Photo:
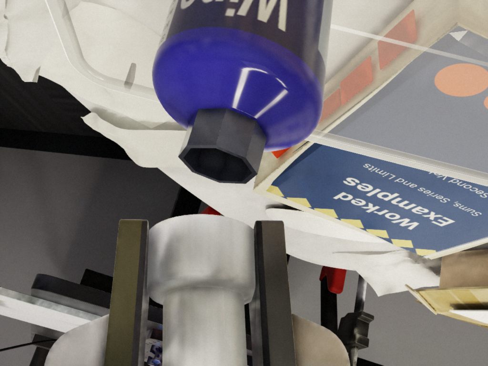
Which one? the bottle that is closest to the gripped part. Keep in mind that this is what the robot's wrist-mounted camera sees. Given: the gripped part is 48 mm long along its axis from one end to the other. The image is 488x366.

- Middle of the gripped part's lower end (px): x=202, y=237
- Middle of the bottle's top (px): x=217, y=165
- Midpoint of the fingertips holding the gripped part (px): x=202, y=239
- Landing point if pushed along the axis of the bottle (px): x=224, y=161
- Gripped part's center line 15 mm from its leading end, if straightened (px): x=185, y=294
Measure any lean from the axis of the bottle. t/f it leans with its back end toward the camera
true
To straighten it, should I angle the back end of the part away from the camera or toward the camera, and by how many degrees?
Away from the camera, 7.7 degrees
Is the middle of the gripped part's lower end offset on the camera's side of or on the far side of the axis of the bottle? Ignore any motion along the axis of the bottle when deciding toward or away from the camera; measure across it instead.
Camera's side
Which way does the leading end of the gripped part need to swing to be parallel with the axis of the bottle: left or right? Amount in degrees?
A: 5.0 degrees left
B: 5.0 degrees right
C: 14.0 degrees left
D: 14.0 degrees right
D
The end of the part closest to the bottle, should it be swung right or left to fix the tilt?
It should be swung right.
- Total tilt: 15.9 degrees
